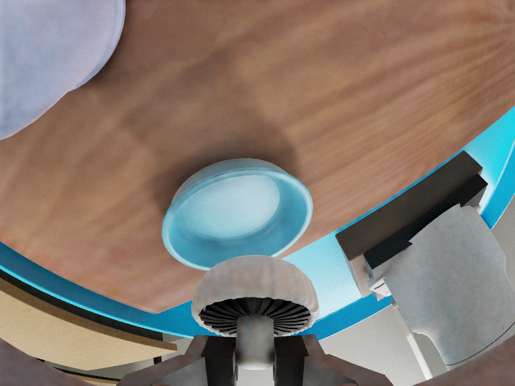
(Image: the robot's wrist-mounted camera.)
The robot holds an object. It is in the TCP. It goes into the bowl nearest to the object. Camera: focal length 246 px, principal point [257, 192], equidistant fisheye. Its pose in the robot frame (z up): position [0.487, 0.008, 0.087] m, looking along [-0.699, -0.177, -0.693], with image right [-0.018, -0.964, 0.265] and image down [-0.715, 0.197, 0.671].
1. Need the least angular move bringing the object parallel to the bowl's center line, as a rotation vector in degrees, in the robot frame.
[15, -6, 0]

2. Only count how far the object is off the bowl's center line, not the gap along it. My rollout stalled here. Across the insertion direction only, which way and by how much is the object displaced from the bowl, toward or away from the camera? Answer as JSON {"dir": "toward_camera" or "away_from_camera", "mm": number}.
{"dir": "toward_camera", "mm": 2.6}

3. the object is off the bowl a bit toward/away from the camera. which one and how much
toward, 2.6 mm

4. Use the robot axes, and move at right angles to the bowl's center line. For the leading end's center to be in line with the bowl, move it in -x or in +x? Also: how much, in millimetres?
-x, 2.6 mm

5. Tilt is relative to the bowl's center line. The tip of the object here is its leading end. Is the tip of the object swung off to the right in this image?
Yes.

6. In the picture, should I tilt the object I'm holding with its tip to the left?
Yes

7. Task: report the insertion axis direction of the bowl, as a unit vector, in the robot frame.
[0.00, 0.00, -1.00]

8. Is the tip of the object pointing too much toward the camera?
No
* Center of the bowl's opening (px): [240, 232]
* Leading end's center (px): [255, 278]
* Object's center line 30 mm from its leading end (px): [255, 351]
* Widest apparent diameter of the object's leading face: 90 px
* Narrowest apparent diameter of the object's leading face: 47 px
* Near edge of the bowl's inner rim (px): [226, 179]
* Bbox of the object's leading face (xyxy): [210, 251, 300, 298]
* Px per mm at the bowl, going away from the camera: 1.3
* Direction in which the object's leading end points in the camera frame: [0.00, -0.62, 0.78]
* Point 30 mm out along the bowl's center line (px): [258, 289]
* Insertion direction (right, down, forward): [-0.26, -0.67, 0.69]
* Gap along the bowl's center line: 26.2 mm
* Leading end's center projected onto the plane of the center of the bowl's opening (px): [240, 228]
